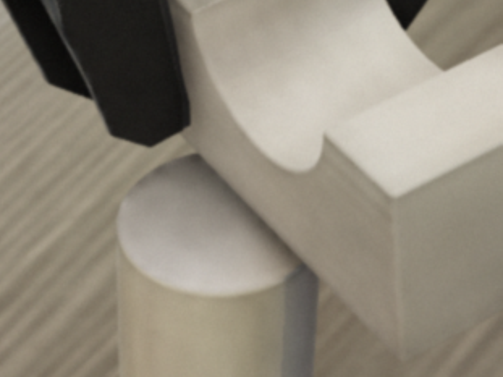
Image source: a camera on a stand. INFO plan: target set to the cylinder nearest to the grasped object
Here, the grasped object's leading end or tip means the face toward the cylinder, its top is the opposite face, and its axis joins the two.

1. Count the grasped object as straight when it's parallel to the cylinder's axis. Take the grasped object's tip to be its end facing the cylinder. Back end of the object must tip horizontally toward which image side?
Right

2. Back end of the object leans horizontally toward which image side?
Left

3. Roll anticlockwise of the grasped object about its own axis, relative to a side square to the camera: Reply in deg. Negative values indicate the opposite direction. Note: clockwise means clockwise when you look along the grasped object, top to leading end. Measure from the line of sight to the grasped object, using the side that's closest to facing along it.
32

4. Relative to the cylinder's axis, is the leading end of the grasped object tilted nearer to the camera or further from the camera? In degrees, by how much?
1° further

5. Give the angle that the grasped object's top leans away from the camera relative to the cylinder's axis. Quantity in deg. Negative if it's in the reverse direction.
-1

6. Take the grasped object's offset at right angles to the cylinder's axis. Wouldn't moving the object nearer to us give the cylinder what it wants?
Yes

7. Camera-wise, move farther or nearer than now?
Nearer
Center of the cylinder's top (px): [218, 216]
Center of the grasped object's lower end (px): [356, 185]
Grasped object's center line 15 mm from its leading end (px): [350, 105]
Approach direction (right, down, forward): [0.08, 0.78, 0.62]
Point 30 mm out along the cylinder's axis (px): [217, 52]
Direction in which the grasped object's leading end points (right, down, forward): [0.18, 0.77, 0.61]
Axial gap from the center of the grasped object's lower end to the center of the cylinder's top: 4 mm
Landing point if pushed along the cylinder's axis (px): [355, 205]
